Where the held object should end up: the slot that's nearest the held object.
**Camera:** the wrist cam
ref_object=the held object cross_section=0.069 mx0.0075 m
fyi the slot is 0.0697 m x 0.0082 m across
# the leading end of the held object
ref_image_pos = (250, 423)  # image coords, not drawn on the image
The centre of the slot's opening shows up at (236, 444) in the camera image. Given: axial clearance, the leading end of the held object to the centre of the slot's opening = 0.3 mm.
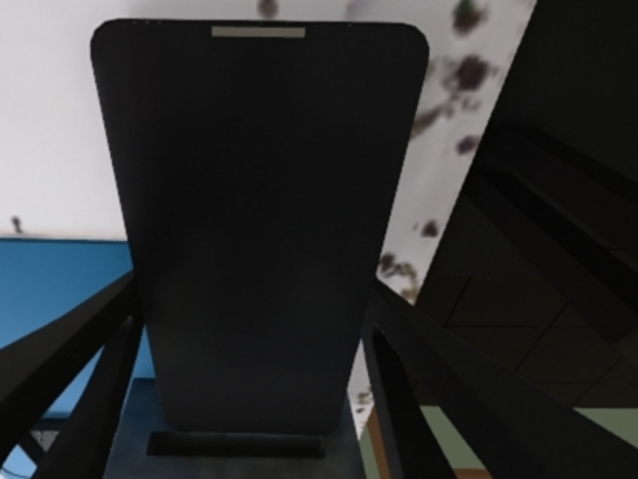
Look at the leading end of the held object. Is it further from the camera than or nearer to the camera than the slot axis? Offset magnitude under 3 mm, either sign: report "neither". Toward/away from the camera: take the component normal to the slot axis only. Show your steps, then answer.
Leading end at (250, 423), slot at (236, 444)
Gap along the axis ≈ 0.3 mm
Pushed straight in, it lands at (250, 424)
Its miss has a component of 19.8 px further from the camera
Scale that way ≈ 2.8 px/mm
Offset = 19.8 / 2.8 = 7.1 mm
Answer: Further

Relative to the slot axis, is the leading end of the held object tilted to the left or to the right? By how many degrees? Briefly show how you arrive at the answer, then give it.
Leading end at (250, 423)
50 mm back along its center line: (252, 343)
If it were straight, that would be at (251, 353)
The difference has a component of 1.1 px to the right
At about 2.97 px/mm, that's 1.1 / 2.97 = 0.4 mm
Its tail end leans asin(0.4 / 50) = 0° that way
Answer: 0°

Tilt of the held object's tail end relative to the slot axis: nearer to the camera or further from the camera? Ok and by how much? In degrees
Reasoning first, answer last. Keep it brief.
Leading end at (250, 423)
50 mm back along its center line: (252, 343)
If it were straight, that would be at (251, 353)
The difference has a component of 9.7 px further from the camera
At about 2.74 px/mm, that's 9.7 / 2.74 = 3.5 mm
Its tail end leans asin(3.5 / 50) = 4° that way, so its leading end points nearer to the camera
Answer: 4° further
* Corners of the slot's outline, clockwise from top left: (151, 431), (322, 434), (326, 458), (145, 455)
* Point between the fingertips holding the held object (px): (253, 285)
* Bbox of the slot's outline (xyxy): [145, 431, 326, 458]
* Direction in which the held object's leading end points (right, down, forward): [-0.01, 0.87, 0.49]
